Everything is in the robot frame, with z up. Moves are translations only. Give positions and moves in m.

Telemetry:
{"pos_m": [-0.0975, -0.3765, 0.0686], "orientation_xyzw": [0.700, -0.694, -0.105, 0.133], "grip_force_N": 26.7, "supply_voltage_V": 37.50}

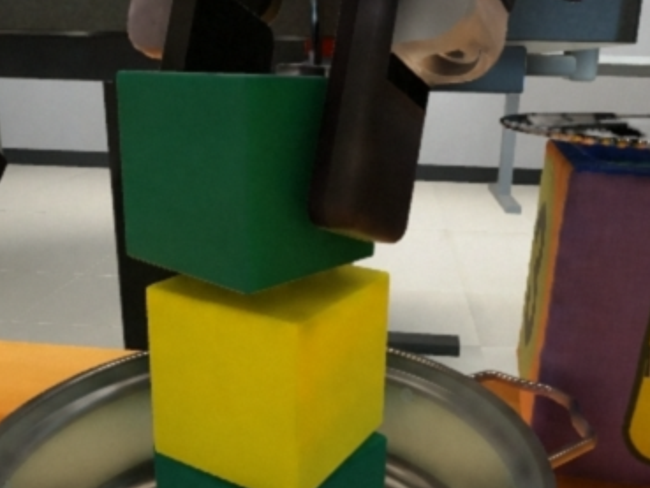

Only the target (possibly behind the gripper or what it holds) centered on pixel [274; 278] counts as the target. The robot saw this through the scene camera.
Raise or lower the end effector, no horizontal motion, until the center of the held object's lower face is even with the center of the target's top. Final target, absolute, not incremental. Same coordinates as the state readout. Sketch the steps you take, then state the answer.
Now at [-0.0975, -0.3765, 0.0686]
Move by [0.0000, 0.0000, -0.0031]
x: -0.0975 + 0.0000 = -0.0975
y: -0.3765 + 0.0000 = -0.3765
z: 0.0686 - 0.0031 = 0.0655
Final answer: [-0.0975, -0.3765, 0.0655]
